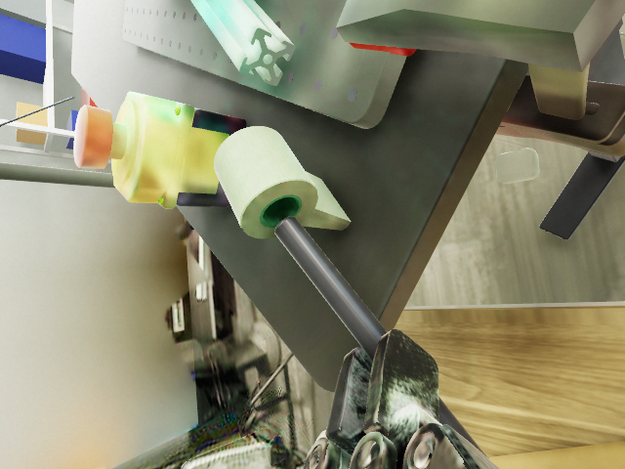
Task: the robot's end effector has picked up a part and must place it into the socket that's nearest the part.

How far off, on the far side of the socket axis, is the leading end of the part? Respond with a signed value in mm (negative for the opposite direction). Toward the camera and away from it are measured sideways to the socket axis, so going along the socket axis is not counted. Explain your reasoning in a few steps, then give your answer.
Leading end at (283, 223), socket at (281, 211)
Gap along the axis ≈ 2.6 mm
Pushed straight in, it lands at (280, 218)
Its miss has a component of 5.7 px to the far side
Scale that way ≈ 1.35 px/mm
Offset = 5.7 / 1.35 = 4.2 mm
Answer: +4.2
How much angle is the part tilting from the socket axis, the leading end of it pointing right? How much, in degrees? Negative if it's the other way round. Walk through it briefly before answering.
Leading end at (283, 223)
50 mm back along its center line: (359, 319)
If it were straight, that would be at (341, 328)
The difference has a component of 20.0 px right
At about 2.73 px/mm, that's 20.0 / 2.73 = 7.3 mm
Its tail end leans asin(7.3 / 50) = 8° that way, so its leading end points left
Answer: -8
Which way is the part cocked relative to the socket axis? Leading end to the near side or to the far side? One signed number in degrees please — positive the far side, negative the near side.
-13
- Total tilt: 16 degrees
